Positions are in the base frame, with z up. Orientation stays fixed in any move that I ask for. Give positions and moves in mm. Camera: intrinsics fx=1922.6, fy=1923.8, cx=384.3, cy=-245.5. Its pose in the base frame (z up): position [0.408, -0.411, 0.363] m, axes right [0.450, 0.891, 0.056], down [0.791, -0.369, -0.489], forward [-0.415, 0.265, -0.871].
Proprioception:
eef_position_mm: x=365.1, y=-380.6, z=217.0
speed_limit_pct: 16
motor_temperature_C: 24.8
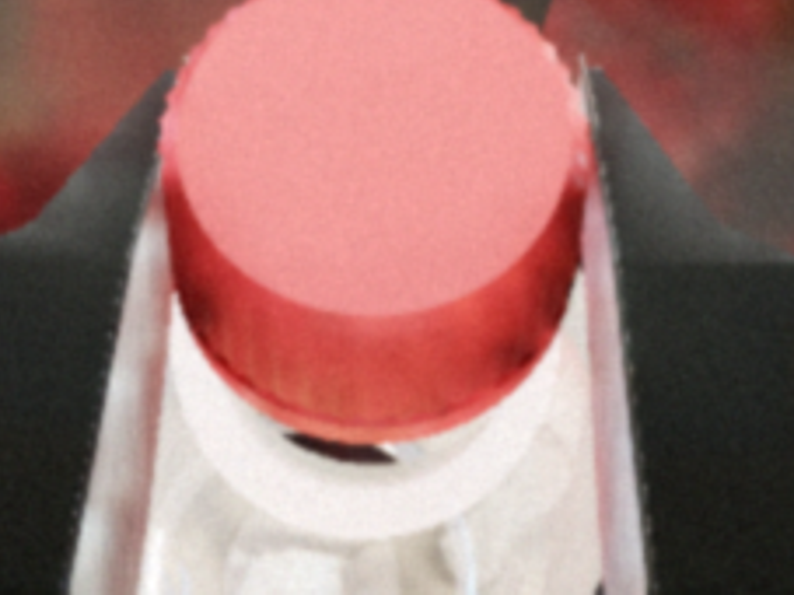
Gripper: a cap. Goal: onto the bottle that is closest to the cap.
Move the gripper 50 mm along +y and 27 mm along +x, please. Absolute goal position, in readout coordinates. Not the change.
x=392.1, y=-330.6, z=217.0
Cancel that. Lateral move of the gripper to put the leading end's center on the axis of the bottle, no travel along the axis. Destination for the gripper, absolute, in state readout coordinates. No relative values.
x=367.2, y=-381.4, z=217.0
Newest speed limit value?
16%
